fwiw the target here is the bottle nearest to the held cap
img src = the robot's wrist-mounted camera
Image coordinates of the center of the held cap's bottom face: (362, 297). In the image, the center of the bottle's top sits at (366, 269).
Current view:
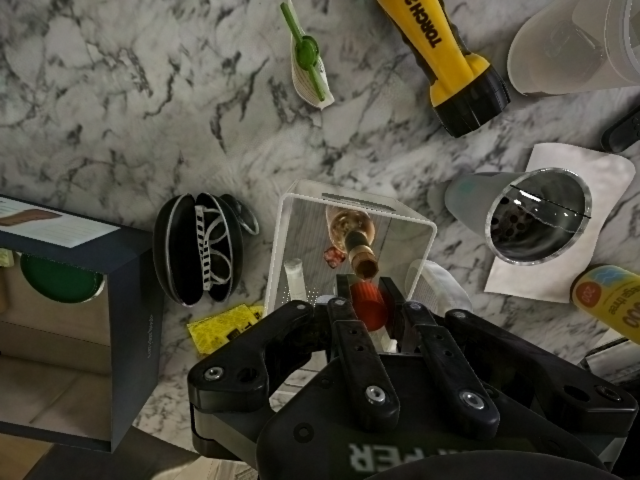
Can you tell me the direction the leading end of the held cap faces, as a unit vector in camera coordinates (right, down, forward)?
[0.00, -0.37, 0.93]

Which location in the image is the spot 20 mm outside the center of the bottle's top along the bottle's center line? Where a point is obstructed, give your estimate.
(371, 282)

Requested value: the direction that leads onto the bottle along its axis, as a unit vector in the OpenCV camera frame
[-0.01, -0.36, 0.93]

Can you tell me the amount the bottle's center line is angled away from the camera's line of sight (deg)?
30

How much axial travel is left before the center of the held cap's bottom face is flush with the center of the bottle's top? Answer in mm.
36.1 mm

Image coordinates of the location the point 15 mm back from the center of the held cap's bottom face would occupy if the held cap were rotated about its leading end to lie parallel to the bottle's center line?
(366, 311)

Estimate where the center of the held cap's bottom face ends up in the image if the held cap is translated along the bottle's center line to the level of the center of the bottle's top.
(354, 270)
